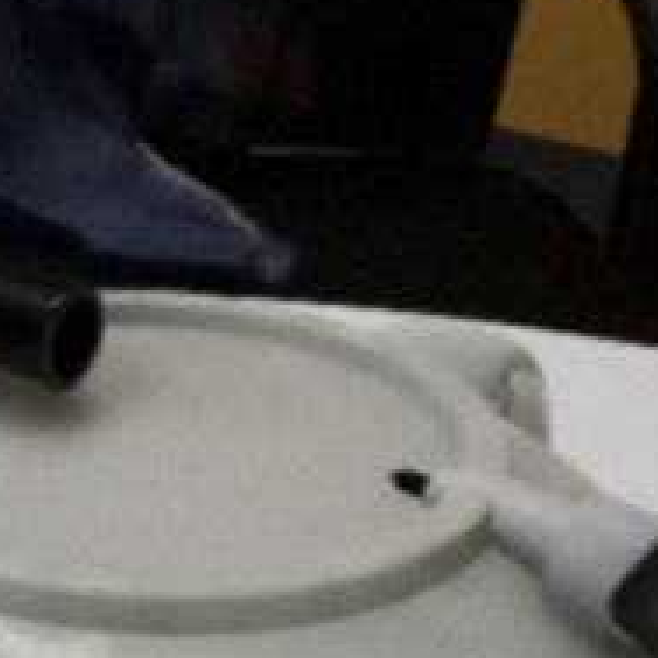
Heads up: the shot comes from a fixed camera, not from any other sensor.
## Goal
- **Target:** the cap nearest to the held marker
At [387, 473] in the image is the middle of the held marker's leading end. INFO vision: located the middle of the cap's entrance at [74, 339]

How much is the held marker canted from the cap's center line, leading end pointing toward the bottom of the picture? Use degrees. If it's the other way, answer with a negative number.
-5
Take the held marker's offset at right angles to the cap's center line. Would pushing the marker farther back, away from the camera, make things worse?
Yes
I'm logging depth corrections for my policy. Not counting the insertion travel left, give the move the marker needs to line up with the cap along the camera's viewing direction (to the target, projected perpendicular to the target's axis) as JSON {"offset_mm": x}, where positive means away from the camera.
{"offset_mm": -8}
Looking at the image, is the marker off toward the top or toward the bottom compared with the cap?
It's off toward the bottom of the image.
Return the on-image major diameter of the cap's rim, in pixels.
82
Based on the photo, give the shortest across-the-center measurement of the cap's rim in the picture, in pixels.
42
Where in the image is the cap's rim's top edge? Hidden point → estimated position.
[87, 299]
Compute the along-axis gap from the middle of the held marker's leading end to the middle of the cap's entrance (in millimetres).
29
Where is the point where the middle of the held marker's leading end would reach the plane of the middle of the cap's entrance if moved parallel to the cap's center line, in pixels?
[105, 386]
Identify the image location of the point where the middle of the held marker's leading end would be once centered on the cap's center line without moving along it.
[367, 424]
